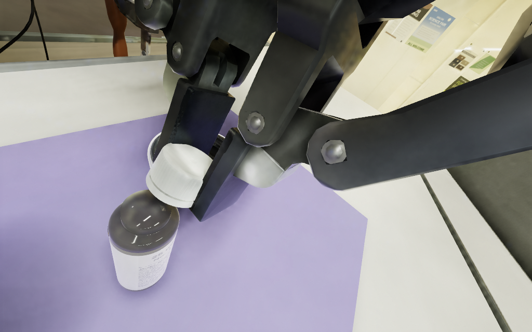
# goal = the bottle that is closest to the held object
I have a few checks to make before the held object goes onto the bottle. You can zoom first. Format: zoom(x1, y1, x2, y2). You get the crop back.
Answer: zoom(60, 100, 240, 280)
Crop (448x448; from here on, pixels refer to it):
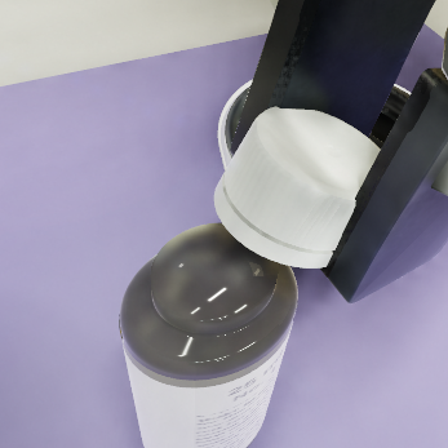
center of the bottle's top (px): (218, 266)
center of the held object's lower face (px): (291, 215)
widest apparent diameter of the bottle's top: 129 px
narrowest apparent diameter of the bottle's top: 93 px
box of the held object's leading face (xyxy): [213, 167, 356, 270]
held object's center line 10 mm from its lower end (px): (321, 167)
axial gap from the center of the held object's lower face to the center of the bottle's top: 6.9 mm
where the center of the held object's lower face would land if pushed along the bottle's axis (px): (285, 240)
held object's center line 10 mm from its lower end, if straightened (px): (300, 172)
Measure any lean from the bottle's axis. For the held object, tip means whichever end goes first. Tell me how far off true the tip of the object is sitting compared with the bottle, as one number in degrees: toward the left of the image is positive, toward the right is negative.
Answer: 16°
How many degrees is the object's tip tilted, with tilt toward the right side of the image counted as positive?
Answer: -16°
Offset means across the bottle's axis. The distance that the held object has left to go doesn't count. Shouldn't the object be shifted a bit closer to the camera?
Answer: Yes
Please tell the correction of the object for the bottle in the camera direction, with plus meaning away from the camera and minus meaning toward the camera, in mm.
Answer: -5.2 mm
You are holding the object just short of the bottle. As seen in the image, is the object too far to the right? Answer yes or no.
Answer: Yes
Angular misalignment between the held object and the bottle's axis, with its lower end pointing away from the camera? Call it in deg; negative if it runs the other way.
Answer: -12
